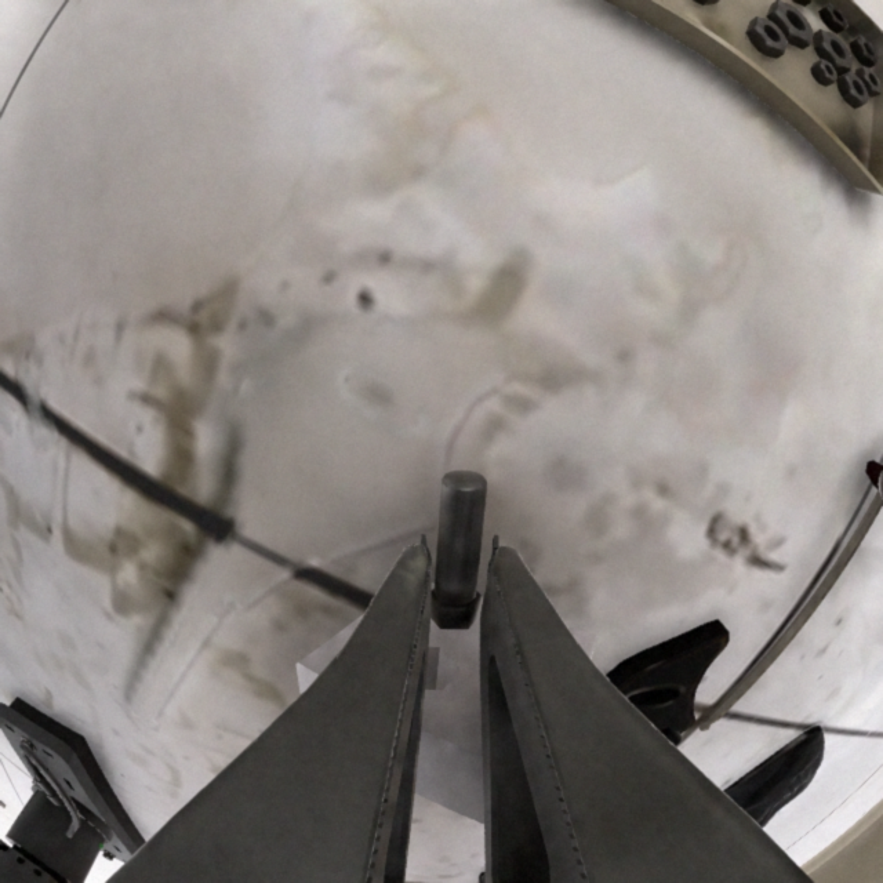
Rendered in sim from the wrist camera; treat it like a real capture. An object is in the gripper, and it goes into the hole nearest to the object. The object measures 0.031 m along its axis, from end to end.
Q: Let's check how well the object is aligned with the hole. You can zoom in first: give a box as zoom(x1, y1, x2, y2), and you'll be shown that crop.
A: zoom(280, 430, 600, 750)
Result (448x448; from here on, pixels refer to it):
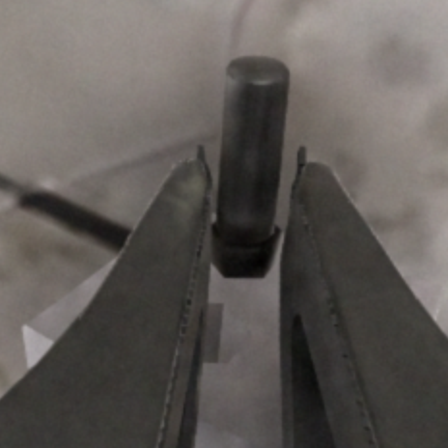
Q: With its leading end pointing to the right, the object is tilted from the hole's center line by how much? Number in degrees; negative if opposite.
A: +1
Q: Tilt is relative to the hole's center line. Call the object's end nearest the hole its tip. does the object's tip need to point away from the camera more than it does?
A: no
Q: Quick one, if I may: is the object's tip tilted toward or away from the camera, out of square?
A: Away
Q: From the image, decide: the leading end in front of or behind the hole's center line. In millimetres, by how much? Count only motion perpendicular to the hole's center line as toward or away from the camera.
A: In front, 2 mm
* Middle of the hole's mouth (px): (198, 330)
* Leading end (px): (242, 260)
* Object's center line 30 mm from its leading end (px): (257, 77)
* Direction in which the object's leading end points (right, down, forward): [-0.05, 0.95, 0.32]
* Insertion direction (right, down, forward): [-0.07, 0.96, 0.25]
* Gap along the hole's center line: 17 mm
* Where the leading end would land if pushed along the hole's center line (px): (232, 340)
